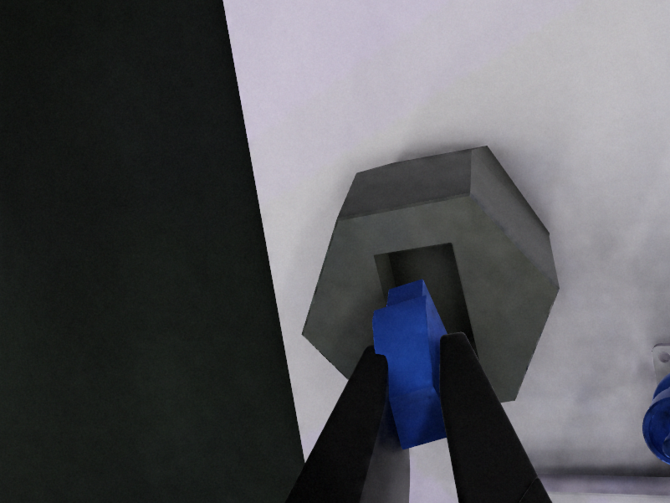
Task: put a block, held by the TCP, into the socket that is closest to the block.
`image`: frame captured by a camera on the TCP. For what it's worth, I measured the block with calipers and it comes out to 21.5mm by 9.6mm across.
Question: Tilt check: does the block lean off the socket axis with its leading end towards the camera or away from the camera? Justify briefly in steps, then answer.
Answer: Leading end at x=425, y=326
20 mm back along its center line: x=420, y=392
If it were straight, that would be at x=418, y=382
The difference has a component of 10.7 px away from the camera
At about 5.54 px/mm, that's 10.7 / 5.54 = 1.9 mm
Its back end leans asin(1.9 / 20) = 5° that way, so its leading end points towards the camera
So: towards

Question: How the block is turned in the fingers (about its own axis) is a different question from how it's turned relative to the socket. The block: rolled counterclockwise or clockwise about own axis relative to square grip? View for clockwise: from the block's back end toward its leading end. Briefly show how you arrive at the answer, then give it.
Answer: Across its leading end, its midline runs from x=408, y=331 to x=442, y=320
Square in the fingers, that would run from x=407, y=329 to x=442, y=323
So it's rolled about 10° counterclockwise
So: counterclockwise

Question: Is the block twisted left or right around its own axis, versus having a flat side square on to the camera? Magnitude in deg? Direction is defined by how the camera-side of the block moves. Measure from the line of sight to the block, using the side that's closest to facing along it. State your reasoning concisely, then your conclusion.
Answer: Across its leading end, its midline runs from x=408, y=331 to x=442, y=320
Square to the camera, that would run from x=406, y=324 to x=443, y=327
So it's rolled about 25° left
So: left, 25°

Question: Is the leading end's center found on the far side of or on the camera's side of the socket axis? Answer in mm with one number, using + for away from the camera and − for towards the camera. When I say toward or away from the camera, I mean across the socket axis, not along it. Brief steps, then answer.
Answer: Leading end at x=425, y=326, socket at x=428, y=313
Gap along the axis ≈ 8.8 mm
Pushed straight in, it lands at x=427, y=305
Its miss has a component of 7.5 px towards the camera
Scale that way ≈ 4.82 px/mm
Offset = 7.5 / 4.82 = 1.6 mm
So: -1.6

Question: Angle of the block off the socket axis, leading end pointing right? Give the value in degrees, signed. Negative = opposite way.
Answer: -2

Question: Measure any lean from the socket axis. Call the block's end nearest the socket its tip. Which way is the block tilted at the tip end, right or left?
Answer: Left

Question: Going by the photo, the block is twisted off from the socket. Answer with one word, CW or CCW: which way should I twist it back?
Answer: CW

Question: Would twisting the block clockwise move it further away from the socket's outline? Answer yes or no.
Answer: No

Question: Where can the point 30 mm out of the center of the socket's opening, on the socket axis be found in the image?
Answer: x=418, y=394

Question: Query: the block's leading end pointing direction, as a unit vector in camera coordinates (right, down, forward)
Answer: [0.04, -0.40, 0.92]
